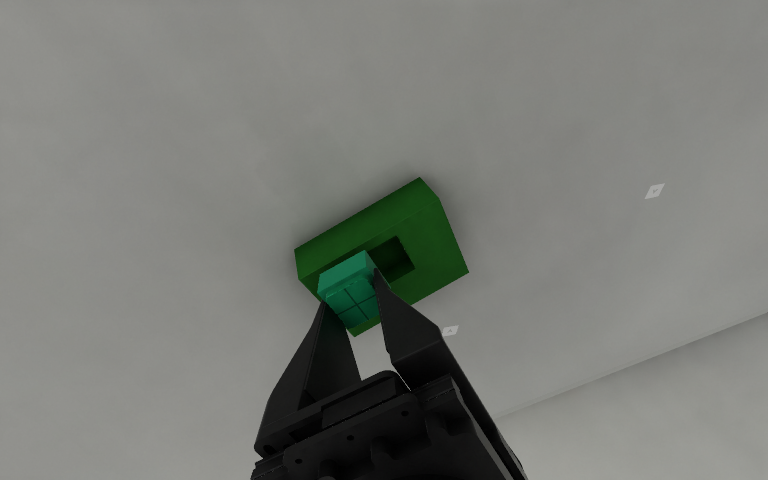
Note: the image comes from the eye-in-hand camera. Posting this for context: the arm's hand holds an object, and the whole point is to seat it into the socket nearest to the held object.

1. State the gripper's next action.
Tilt the object's rear end 8.6 deg to the right and 12.1 deg further from the camera, pivoting on its leading end. Roll it 2.7 deg clockwise, as seen from its rear end. Shift the object 20.0 mm to the right and 7.7 mm further from the camera. Then slide it straight in.
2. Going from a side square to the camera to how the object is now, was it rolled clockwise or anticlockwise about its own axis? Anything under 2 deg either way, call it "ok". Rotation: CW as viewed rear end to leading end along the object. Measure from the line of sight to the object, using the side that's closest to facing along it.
Anticlockwise
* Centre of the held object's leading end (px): [356, 280]
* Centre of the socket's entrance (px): [383, 265]
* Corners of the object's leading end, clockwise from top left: [319, 274], [364, 249], [390, 286], [347, 309]
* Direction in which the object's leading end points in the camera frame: [-0.09, -0.45, 0.89]
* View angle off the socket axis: 43.1 deg
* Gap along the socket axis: 11.1 mm
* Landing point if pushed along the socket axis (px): [352, 269]
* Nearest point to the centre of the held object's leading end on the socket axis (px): [388, 276]
